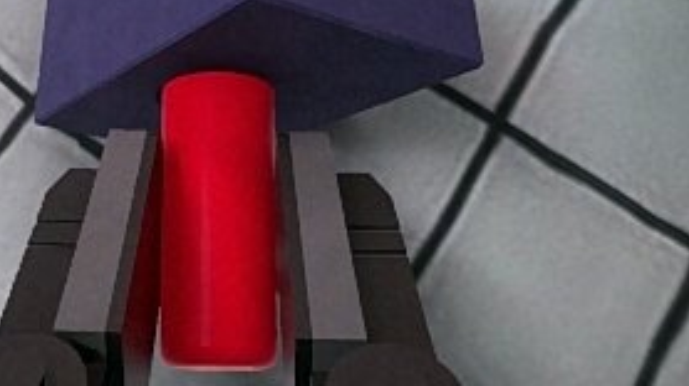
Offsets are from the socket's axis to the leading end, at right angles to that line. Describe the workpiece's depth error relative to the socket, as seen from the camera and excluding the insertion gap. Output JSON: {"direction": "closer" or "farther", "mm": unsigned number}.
{"direction": "closer", "mm": 7}
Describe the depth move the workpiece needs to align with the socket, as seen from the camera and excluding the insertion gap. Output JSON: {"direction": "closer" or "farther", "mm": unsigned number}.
{"direction": "farther", "mm": 7}
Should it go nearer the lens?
No
